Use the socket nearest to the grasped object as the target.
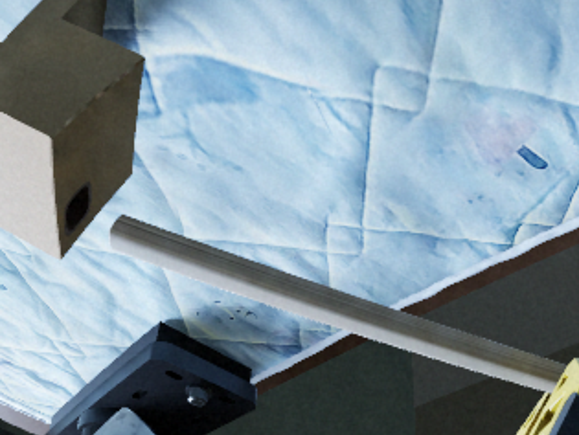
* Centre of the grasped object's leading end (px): (115, 231)
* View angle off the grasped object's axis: 65°

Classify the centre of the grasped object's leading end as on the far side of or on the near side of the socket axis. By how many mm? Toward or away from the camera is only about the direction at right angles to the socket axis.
Near side, 4 mm

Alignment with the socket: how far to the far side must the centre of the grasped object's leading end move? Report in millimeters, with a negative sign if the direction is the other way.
4
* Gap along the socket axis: 14 mm
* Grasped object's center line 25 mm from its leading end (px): (204, 263)
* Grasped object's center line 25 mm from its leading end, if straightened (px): (202, 274)

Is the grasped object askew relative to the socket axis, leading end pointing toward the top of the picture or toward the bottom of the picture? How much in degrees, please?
Down, 5°

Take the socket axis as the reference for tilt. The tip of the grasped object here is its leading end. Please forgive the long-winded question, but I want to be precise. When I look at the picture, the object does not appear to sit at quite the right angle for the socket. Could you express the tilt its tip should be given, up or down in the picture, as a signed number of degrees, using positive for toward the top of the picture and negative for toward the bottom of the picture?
+5°
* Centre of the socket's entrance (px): (77, 208)

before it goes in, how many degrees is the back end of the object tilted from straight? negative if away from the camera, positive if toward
+3°

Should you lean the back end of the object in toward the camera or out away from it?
away
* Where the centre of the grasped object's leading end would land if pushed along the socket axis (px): (70, 207)
